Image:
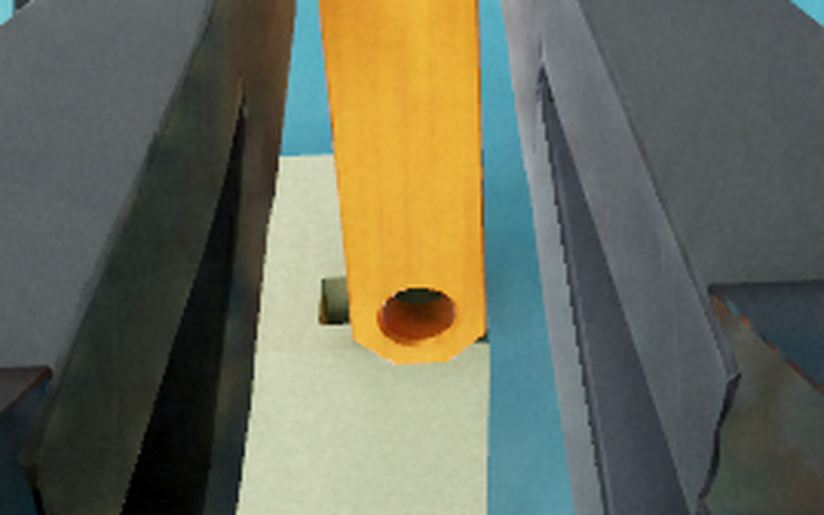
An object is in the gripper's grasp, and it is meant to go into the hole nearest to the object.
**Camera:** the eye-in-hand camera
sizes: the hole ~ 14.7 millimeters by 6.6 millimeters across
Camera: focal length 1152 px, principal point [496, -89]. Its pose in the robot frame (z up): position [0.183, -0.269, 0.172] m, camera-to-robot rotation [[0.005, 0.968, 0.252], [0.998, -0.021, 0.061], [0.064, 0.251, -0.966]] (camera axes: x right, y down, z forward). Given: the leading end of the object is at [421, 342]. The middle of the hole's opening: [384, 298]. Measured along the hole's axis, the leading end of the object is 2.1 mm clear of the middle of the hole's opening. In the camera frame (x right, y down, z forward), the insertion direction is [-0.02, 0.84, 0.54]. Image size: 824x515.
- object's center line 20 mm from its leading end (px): [412, 202]
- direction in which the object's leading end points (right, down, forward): [0.01, 0.88, 0.48]
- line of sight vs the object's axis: 41 degrees
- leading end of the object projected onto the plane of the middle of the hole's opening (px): [421, 354]

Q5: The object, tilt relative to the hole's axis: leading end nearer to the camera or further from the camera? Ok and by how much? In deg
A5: 4 degrees nearer

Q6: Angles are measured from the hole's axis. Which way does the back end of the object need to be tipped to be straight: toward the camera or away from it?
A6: The back end needs to be tipped toward the camera.

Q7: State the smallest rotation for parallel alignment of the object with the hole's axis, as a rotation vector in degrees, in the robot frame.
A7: [0, 4, -1]

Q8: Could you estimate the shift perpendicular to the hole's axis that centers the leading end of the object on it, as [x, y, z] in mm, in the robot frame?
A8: [-2.4, -4.3, -7.3]

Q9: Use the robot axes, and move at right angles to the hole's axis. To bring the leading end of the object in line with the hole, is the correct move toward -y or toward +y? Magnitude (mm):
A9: 4.3 mm -y

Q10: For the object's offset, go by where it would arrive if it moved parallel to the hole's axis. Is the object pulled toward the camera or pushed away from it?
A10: pulled

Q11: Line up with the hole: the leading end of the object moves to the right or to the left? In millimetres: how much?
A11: 3.9 mm left

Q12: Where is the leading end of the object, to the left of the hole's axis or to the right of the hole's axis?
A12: right

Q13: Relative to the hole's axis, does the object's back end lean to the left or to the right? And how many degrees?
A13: 1 degree left

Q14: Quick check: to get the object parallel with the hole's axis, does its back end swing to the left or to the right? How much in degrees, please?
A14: 1 degree right

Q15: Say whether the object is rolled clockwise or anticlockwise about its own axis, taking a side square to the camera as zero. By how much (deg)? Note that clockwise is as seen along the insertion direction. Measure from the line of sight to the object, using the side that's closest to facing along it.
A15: 3 degrees clockwise

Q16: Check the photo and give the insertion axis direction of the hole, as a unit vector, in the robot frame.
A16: [0.95, 0.00, -0.31]
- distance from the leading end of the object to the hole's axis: 8.8 mm
